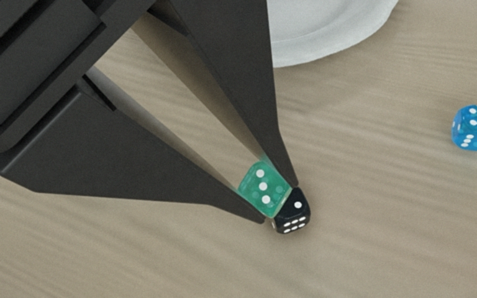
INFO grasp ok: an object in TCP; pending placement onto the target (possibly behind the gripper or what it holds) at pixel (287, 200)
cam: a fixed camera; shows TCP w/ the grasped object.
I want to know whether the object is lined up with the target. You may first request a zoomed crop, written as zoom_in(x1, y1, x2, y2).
zoom_in(160, 90, 320, 250)
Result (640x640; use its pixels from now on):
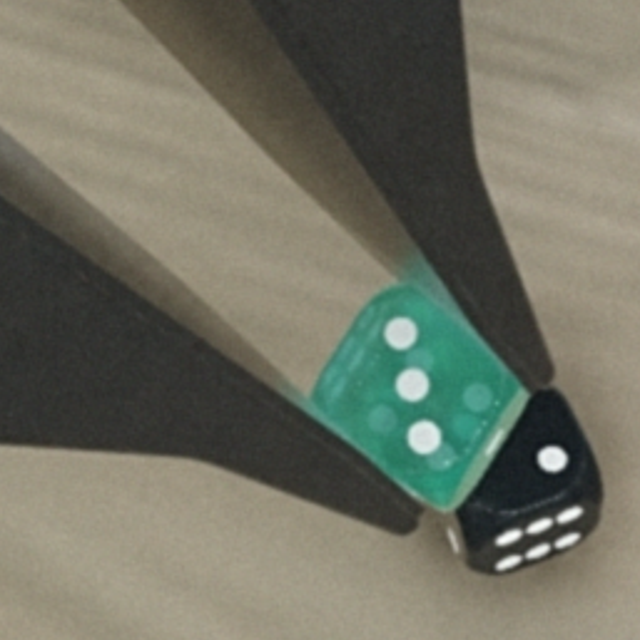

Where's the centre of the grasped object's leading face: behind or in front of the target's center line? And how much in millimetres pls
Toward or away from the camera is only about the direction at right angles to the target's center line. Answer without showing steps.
2.0 mm in front

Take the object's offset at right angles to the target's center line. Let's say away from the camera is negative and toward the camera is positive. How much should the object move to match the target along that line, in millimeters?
-2.0 mm

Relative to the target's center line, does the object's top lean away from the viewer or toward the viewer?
toward

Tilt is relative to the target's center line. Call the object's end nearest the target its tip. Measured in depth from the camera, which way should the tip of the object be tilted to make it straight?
Toward the camera

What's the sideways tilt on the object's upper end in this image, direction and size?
Left, 4°

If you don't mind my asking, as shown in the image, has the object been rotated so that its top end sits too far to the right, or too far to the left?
Its top end sits 4° too far to the left.
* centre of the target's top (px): (509, 442)
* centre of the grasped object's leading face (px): (429, 408)
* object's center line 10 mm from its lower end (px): (417, 392)
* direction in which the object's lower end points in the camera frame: [0.16, 0.23, 0.96]
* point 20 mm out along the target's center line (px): (510, 333)
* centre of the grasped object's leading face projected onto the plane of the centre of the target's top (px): (433, 464)
